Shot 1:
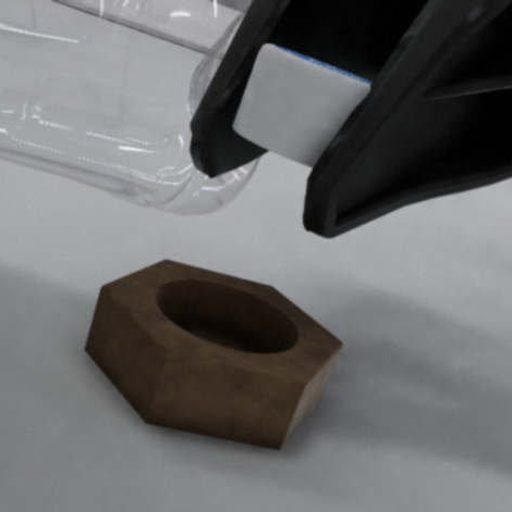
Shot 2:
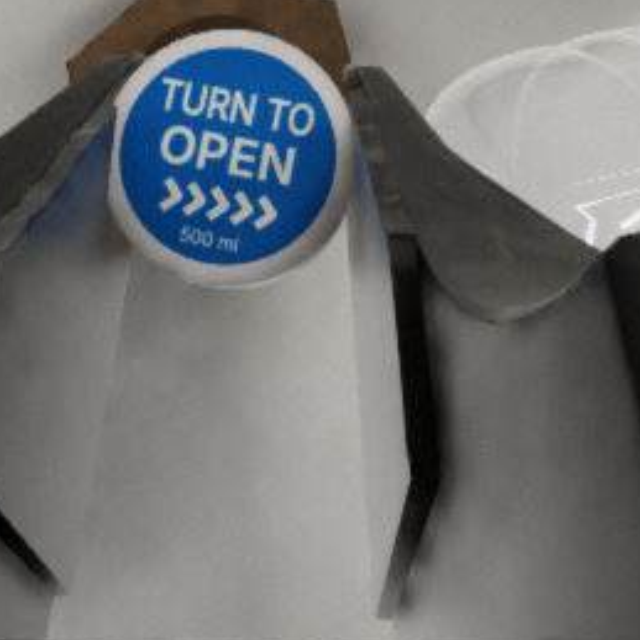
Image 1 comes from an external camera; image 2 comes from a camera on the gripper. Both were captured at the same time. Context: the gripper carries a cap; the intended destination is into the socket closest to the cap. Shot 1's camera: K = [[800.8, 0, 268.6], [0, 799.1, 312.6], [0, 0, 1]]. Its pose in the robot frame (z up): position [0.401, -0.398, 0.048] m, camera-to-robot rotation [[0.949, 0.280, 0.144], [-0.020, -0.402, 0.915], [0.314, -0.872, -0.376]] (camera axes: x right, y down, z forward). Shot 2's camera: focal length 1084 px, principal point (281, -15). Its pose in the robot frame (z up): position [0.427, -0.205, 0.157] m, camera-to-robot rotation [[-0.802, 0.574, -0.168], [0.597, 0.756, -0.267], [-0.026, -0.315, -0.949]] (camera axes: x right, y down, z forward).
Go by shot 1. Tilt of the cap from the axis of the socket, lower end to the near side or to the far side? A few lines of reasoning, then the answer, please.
If it were straight, the cap would be seen about 79° from end-on
It's seen about 82° from end-on
Its top leans 82 - 79 = 3° to the far side, so its lower end points to the near side
Answer: near side
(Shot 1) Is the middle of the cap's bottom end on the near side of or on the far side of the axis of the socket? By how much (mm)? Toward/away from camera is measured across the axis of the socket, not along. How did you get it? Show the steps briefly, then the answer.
Shot 1: lower end at (298, 151), socket at (228, 314)
Shot 2: lower end at (238, 168), socket at (218, 106)
Let g be the gap along the axis, d the offset away from shot 1's camera, and s the offset to the right in shot 1
s ≈ 2.9 mm
In shot 1 it looks 37.9 mm out along the axis: 0.92 g + 0.39 d = 37.9
In shot 2 it looks -8.5 mm out along the axis: 0.22 g - 0.97 d - 0.14 s = -8.5
Solving: g = 34.4 mm, d = 16.1 mm
Answer: far side, 16.1 mm
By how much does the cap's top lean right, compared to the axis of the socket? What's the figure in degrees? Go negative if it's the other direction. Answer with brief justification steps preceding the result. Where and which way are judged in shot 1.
Lower end at (298, 151)
10 mm back along its center line: (315, 106)
If it were straight, that would be at (313, 106)
The difference has a component of 1.5 px right
At about 4.78 px/mm, that's 1.5 / 4.78 = 0.3 mm
Its top leans asin(0.3 / 10) = 2° that way, so its lower end points left
Answer: 2
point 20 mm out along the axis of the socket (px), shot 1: (257, 228)
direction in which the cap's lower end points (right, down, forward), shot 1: [-0.35, 0.88, 0.33]
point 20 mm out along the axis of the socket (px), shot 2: (206, 77)
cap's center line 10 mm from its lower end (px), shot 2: (232, 160)
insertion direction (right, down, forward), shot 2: [0.03, 0.31, 0.95]
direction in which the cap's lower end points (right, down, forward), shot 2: [0.03, 0.26, 0.96]
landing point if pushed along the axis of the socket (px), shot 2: (251, 201)
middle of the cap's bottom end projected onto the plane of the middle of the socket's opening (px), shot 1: (249, 292)
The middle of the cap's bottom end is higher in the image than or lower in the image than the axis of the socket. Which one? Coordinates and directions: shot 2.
lower
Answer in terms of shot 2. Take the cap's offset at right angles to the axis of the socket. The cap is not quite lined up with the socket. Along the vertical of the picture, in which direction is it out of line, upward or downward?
Downward
